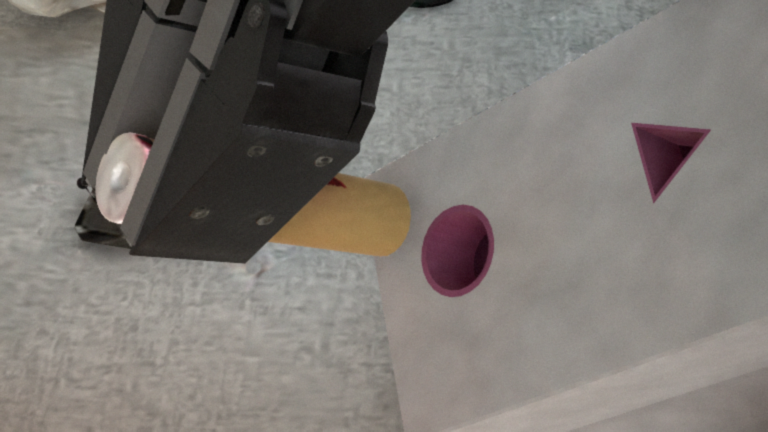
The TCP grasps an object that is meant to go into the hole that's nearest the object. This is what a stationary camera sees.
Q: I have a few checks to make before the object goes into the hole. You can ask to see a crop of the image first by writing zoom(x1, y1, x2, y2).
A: zoom(270, 90, 530, 350)
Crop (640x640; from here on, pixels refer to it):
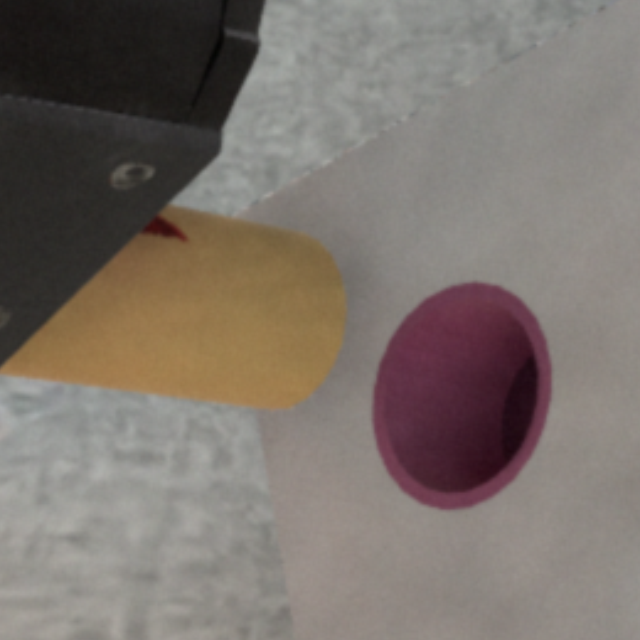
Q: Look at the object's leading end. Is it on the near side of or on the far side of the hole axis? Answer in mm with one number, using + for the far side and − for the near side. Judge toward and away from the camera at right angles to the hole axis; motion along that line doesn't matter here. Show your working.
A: Leading end at (283, 319), hole at (459, 394)
Gap along the axis ≈ 16.0 mm
Pushed straight in, it lands at (393, 347)
Its miss has a component of 75.3 px to the far side
Scale that way ≈ 7.68 px/mm
Offset = 75.3 / 7.68 = 9.8 mm
=> 9.8
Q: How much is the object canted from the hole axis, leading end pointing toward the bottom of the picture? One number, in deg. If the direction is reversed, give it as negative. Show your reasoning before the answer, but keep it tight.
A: Leading end at (283, 319)
20 mm back along its center line: (125, 294)
If it were straight, that would be at (131, 282)
The difference has a component of 13.4 px toward the bottom of the picture
At about 11.14 px/mm, that's 13.4 / 11.14 = 1.2 mm
Its back end leans asin(1.2 / 20) = 3° that way, so its leading end points toward the top of the picture
=> -3
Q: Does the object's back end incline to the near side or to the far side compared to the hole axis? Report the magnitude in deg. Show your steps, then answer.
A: Leading end at (283, 319)
20 mm back along its center line: (125, 294)
If it were straight, that would be at (131, 282)
The difference has a component of 3.1 px to the far side
At about 7.48 px/mm, that's 3.1 / 7.48 = 0.4 mm
Its back end leans asin(0.4 / 20) = 1° that way, so its leading end points to the near side
=> 1° to the far side
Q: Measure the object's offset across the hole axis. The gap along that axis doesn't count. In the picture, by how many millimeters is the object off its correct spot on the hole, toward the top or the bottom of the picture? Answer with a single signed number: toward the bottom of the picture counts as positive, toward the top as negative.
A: -3.0 mm
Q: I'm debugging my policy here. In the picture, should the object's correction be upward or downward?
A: Downward
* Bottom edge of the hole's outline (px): (436, 492)
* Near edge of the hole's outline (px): (535, 413)
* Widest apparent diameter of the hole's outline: 198 px
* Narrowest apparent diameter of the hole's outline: 150 px
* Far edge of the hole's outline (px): (387, 377)
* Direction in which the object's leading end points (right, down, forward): [0.71, 0.12, 0.69]
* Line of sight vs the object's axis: 46°
